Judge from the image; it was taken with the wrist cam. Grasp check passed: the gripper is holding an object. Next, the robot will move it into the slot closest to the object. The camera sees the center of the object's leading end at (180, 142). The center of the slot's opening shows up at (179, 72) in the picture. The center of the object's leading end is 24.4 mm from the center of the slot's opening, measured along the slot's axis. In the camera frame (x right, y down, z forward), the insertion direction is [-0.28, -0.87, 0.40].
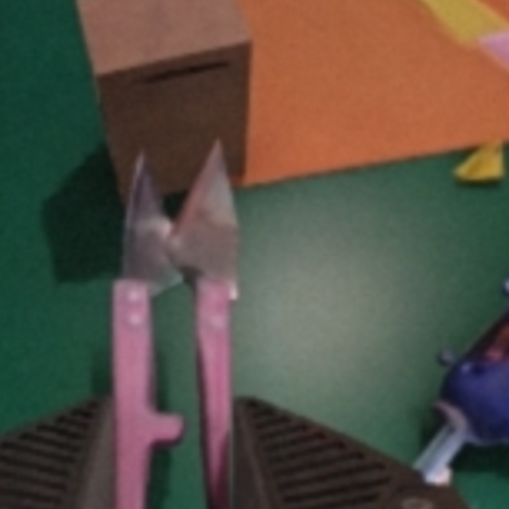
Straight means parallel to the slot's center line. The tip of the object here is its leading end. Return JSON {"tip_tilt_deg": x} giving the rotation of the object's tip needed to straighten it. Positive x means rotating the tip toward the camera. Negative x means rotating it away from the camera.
{"tip_tilt_deg": 9}
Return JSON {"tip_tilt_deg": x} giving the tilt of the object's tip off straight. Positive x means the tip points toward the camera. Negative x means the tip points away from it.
{"tip_tilt_deg": -9}
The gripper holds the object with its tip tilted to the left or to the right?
The tip is tilted to the right.
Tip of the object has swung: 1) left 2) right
2
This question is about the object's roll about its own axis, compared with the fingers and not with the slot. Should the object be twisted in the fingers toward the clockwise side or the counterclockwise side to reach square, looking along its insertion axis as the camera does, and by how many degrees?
the clockwise side, 6 degrees
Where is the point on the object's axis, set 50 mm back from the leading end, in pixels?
(181, 315)
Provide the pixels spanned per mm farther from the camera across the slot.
2.2
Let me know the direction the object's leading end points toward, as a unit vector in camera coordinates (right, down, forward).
[-0.04, -0.85, 0.52]
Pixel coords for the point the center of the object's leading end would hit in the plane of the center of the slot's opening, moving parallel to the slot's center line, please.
(158, 72)
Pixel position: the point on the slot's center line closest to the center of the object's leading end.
(202, 141)
